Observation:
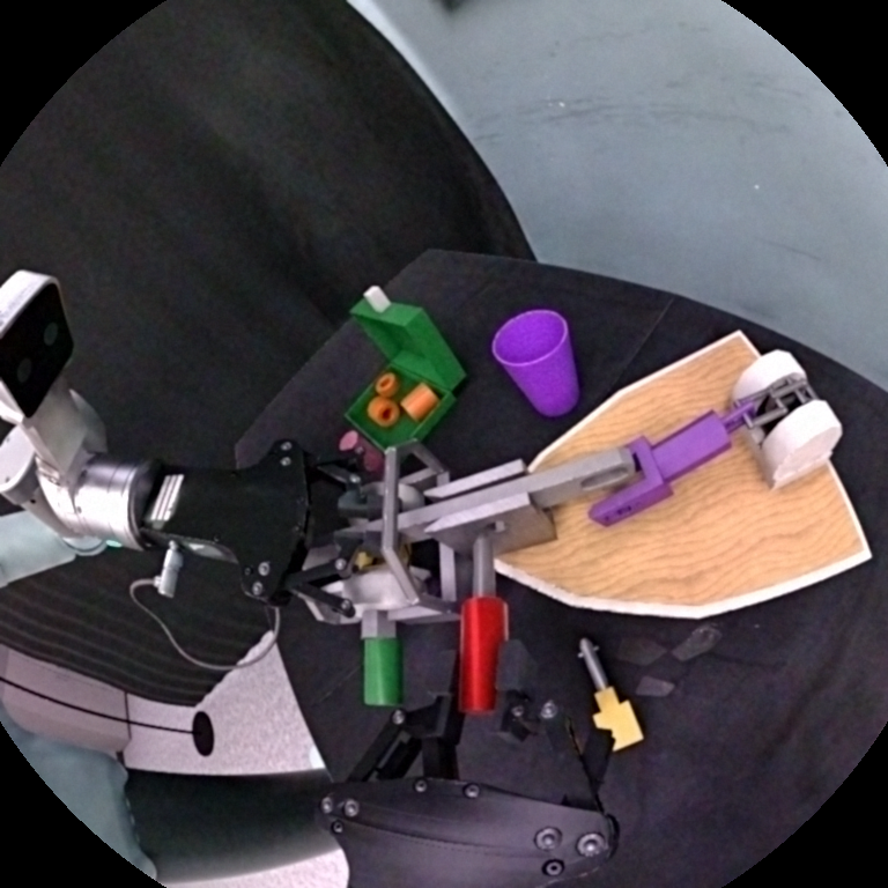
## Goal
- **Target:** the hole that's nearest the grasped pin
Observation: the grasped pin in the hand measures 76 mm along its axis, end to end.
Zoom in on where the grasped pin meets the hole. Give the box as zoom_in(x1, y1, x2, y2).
zoom_in(410, 470, 530, 590)
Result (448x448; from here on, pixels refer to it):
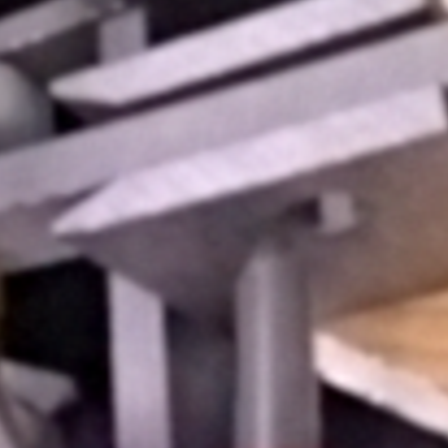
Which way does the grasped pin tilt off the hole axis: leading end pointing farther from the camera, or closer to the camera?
farther
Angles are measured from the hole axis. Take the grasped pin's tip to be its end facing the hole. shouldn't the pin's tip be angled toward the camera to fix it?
yes
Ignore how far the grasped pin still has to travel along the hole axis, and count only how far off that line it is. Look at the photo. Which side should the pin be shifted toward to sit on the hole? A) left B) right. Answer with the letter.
B
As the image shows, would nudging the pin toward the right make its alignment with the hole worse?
No
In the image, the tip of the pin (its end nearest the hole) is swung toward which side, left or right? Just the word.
right
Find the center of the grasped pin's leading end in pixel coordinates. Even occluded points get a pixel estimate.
(275, 244)
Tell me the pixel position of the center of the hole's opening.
(325, 213)
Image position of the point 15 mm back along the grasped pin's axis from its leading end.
(277, 354)
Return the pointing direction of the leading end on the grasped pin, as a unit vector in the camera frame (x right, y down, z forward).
[0.05, -0.67, 0.74]
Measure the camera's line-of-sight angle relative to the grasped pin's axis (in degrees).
56
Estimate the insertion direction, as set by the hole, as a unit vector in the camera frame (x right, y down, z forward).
[-0.04, -0.80, 0.60]
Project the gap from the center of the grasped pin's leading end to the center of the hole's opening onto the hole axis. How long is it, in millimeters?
4.1 mm
